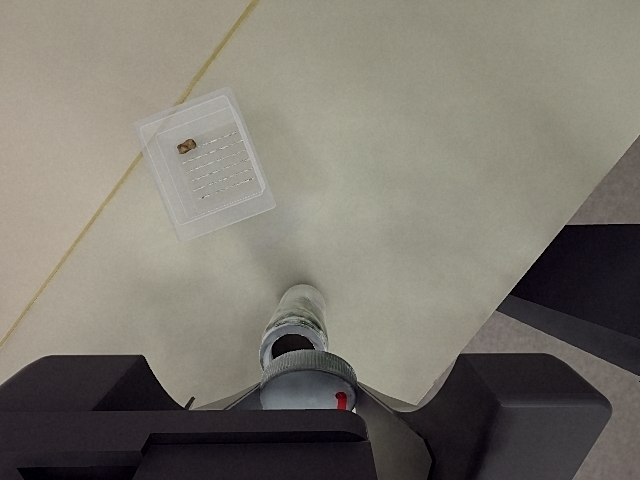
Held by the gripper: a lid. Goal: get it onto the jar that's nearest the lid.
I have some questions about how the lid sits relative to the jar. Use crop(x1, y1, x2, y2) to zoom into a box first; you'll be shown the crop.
crop(220, 300, 390, 470)
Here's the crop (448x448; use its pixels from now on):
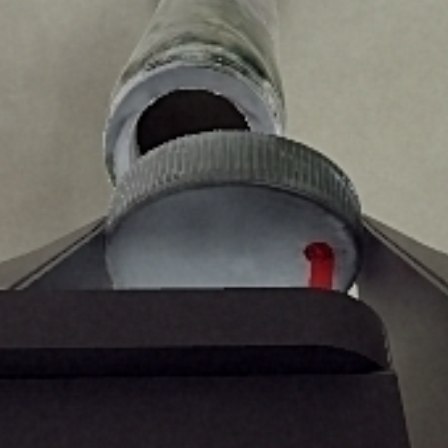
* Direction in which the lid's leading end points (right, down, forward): [0.00, -0.46, 0.89]

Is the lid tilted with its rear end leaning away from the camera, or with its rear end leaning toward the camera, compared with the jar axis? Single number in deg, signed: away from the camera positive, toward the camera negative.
24.9

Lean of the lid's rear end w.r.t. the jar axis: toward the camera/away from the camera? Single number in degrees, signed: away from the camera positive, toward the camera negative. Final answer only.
24.9
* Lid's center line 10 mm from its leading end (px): x=234, y=261
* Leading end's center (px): x=235, y=212
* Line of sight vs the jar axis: 28.0°
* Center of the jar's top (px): x=192, y=151
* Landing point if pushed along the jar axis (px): x=239, y=146

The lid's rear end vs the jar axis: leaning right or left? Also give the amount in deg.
Right, 3.1°

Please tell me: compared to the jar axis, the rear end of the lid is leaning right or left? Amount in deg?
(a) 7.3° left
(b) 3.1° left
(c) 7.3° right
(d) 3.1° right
d
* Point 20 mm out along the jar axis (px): x=182, y=197
